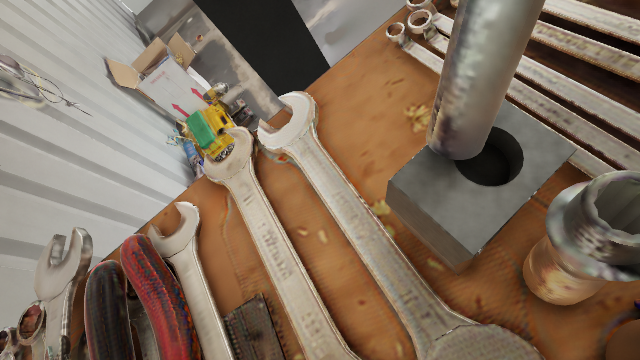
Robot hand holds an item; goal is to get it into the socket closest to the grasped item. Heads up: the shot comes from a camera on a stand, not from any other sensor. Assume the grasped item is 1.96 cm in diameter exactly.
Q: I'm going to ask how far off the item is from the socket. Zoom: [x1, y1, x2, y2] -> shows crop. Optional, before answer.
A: [330, 0, 590, 260]
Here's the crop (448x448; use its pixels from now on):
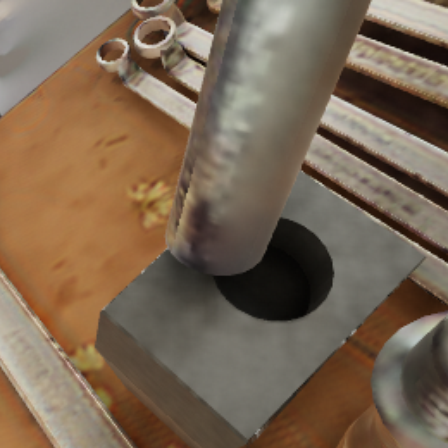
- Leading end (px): [214, 239]
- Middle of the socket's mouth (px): [271, 266]
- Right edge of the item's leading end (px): [264, 238]
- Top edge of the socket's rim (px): [262, 215]
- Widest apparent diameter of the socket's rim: 125 px
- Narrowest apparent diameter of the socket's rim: 104 px
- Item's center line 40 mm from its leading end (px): [275, 53]
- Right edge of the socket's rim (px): [333, 263]
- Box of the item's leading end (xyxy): [164, 206, 265, 275]
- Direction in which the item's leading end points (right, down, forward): [0.08, 0.61, 0.79]
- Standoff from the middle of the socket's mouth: 3.4 mm
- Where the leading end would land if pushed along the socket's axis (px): [210, 246]
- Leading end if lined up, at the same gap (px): [276, 260]
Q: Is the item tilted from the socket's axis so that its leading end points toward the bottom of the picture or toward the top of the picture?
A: Down
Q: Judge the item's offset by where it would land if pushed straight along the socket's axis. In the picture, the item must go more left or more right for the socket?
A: More right
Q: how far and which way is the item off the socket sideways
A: 11.4 mm left
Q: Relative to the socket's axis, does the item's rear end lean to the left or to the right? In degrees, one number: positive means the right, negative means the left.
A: +3
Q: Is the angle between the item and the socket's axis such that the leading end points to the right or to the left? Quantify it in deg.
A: Left, 3°
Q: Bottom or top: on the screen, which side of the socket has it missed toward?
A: top
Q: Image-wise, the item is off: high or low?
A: High
